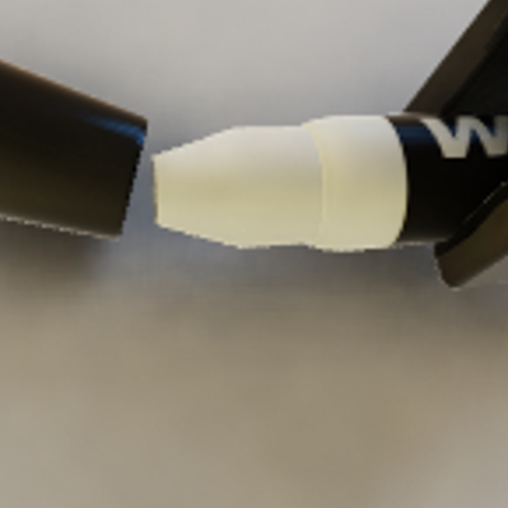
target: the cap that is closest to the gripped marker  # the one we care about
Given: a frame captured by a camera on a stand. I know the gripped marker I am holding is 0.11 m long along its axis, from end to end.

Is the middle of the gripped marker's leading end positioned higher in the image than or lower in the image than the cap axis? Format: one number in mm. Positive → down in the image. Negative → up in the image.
+0.6
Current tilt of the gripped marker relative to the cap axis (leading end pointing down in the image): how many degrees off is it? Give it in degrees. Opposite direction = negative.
+16
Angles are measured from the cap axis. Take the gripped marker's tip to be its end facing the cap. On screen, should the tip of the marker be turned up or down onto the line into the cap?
up
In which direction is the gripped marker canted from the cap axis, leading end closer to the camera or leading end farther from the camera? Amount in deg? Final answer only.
Closer, 3°
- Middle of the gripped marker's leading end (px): (154, 190)
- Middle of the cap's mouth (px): (131, 178)
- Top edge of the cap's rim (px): (146, 120)
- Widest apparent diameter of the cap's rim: 120 px
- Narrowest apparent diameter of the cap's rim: 3 px
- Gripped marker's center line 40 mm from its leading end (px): (453, 177)
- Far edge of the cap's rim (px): (132, 179)
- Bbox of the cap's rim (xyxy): [117, 120, 146, 236]
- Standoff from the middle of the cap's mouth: 3.1 mm
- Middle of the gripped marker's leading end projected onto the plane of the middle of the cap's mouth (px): (129, 183)
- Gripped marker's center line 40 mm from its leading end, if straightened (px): (454, 261)
